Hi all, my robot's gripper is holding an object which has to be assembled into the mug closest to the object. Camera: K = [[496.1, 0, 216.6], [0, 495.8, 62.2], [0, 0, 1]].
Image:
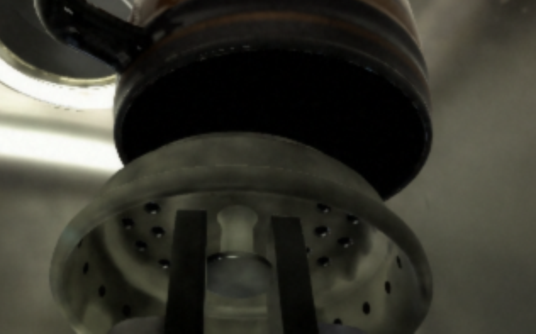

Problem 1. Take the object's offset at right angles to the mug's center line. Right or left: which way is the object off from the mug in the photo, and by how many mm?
Left, 8.3 mm
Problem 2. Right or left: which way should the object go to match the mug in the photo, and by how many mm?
Right, 8.3 mm
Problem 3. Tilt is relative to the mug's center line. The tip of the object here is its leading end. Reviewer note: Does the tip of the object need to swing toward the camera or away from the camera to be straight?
The tip needs to swing 10° toward the camera.
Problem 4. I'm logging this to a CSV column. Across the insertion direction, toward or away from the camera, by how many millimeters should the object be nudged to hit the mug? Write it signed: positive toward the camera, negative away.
4.2
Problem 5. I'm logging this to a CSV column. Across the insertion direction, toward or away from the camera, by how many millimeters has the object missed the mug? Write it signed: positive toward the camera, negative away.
-4.2
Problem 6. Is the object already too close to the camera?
No
